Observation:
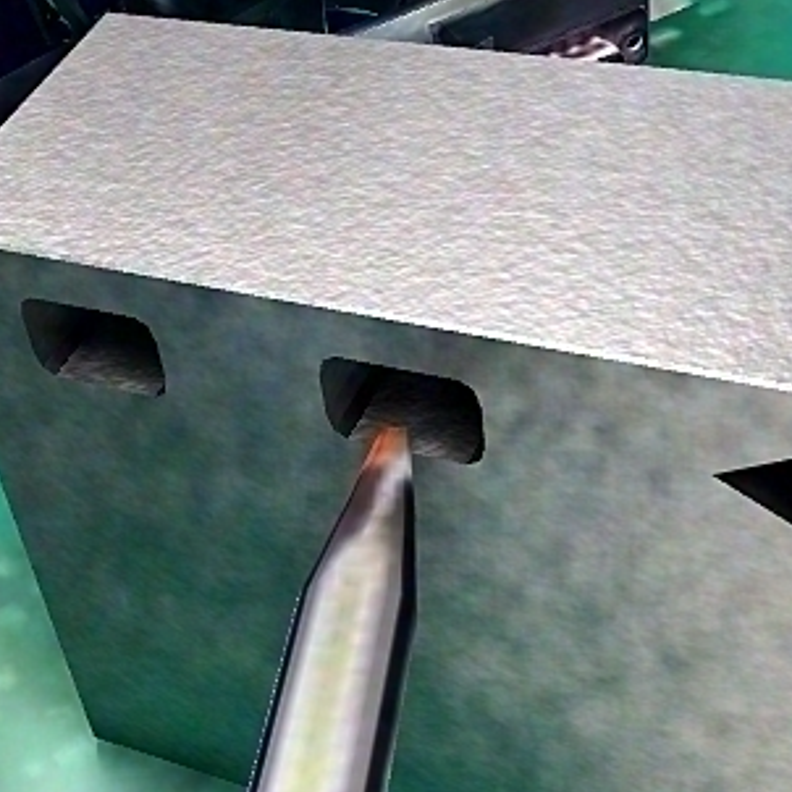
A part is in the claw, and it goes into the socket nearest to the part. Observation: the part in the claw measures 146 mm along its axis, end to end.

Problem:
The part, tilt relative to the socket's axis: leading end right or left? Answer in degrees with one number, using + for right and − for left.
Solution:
-13
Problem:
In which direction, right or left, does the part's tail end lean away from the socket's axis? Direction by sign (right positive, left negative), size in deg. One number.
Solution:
13
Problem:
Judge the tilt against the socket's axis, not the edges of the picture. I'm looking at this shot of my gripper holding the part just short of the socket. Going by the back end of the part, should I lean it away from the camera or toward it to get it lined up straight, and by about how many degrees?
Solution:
Away from the camera, 5°
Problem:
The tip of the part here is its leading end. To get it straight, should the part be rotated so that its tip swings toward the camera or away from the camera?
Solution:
Toward the camera
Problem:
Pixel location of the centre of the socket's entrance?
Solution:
(401,410)
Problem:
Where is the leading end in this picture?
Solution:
(396,429)
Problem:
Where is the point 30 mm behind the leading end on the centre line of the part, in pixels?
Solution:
(337,702)
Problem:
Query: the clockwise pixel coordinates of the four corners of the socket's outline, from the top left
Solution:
(315,352), (479,384), (486,469), (329,434)
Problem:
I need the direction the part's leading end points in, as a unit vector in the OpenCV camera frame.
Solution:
[0.24, -0.74, 0.63]
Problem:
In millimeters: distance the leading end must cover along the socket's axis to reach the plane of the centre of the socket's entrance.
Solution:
2.3 mm
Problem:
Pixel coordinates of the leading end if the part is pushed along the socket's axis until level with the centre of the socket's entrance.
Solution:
(406,413)
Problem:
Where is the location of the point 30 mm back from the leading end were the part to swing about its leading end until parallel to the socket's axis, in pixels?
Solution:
(249,679)
